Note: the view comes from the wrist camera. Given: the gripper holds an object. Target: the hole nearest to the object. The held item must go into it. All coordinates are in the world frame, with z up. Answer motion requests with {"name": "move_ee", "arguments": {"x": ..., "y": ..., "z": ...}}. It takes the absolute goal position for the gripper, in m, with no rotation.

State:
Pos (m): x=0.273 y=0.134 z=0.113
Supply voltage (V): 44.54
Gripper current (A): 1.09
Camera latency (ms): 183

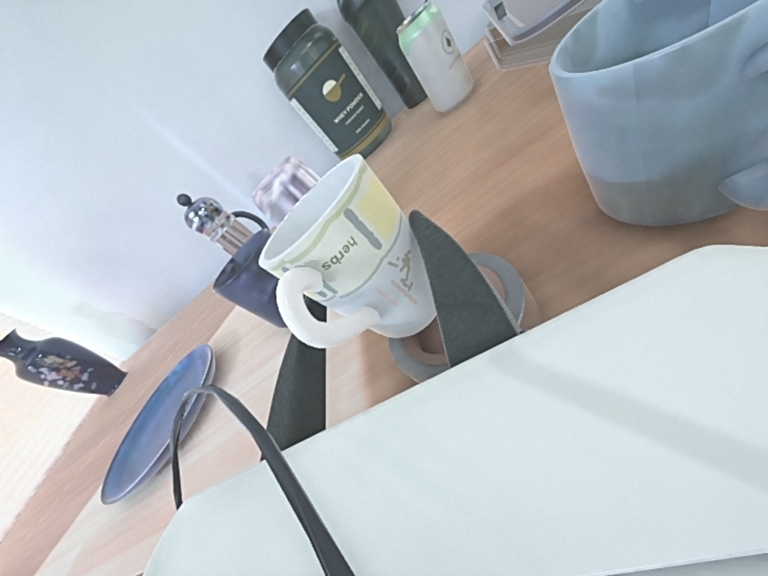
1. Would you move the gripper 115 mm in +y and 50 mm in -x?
{"name": "move_ee", "arguments": {"x": 0.223, "y": 0.249, "z": 0.113}}

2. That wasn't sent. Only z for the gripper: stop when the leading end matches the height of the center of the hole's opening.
{"name": "move_ee", "arguments": {"x": 0.273, "y": 0.134, "z": 0.109}}
